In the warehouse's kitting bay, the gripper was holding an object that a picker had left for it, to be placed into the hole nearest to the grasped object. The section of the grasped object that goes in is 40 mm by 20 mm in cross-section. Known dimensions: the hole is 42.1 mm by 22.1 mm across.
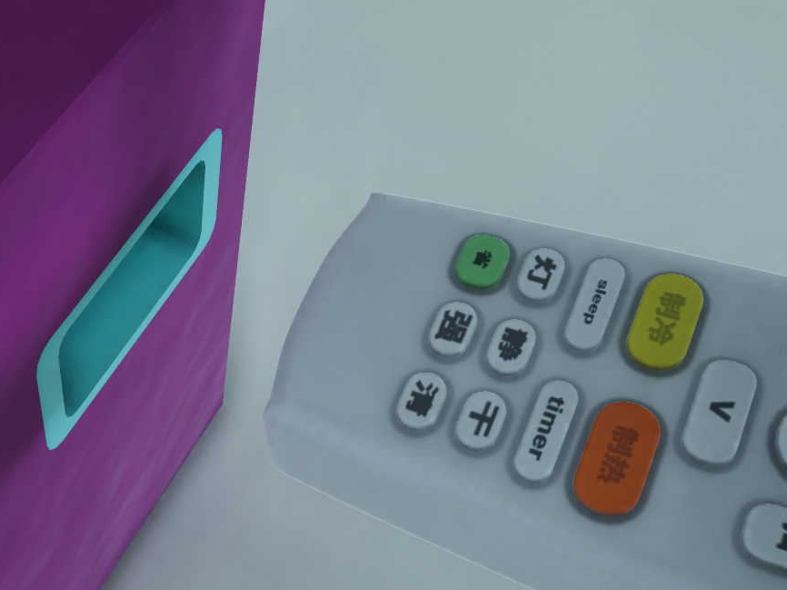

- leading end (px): (307,325)
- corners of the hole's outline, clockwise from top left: (206,151), (200,243), (66,425), (56,343)
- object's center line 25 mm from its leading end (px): (481,381)
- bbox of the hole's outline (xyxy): [56, 151, 206, 425]
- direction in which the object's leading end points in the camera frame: [-0.89, -0.32, 0.31]
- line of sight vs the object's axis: 75 degrees
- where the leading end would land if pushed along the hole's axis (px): (131,241)
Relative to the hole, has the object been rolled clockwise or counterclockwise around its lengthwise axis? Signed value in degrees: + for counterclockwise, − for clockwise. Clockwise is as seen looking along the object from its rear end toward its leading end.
7
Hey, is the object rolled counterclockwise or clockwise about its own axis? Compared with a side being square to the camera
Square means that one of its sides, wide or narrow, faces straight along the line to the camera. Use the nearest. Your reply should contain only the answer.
clockwise
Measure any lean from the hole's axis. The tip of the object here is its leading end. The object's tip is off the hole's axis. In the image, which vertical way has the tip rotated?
Down
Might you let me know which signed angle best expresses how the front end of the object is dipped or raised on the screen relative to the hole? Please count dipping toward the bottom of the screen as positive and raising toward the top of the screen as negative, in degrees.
+7°
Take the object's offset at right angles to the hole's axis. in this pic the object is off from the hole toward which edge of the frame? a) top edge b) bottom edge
a
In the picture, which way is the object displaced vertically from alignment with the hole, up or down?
Up
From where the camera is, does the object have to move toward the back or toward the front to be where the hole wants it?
back
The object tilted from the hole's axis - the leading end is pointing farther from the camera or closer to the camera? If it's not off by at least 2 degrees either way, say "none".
farther
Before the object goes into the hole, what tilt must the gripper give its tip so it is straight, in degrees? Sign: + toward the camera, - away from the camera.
+5°
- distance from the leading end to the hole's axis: 12.6 mm
